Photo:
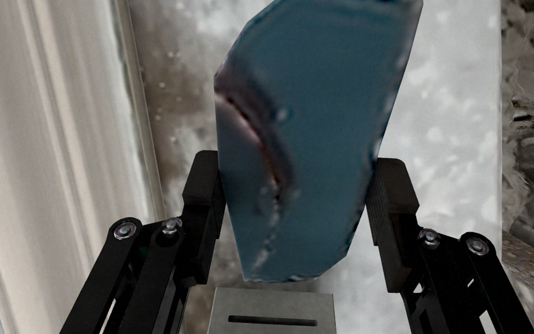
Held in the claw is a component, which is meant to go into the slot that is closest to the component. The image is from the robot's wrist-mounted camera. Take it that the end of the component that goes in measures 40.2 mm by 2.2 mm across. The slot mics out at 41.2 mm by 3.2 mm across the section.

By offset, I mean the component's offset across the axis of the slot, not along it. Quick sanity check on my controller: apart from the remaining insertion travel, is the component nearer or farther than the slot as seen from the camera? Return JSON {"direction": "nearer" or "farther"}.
{"direction": "farther"}

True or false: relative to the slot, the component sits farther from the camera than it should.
True

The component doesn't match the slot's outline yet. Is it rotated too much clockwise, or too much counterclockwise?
It's rotated too much counterclockwise.

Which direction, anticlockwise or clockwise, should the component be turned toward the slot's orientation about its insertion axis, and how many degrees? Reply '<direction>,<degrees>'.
clockwise,7

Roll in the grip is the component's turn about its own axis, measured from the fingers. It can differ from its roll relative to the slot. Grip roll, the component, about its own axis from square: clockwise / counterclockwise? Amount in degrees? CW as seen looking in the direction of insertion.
7 degrees counterclockwise

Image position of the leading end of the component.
[289, 280]

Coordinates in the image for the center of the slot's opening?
[272, 320]

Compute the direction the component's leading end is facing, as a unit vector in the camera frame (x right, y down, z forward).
[-0.06, 0.76, 0.65]

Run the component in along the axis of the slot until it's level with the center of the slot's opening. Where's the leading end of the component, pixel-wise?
[284, 313]

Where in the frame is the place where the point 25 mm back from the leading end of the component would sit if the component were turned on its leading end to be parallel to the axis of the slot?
[294, 245]
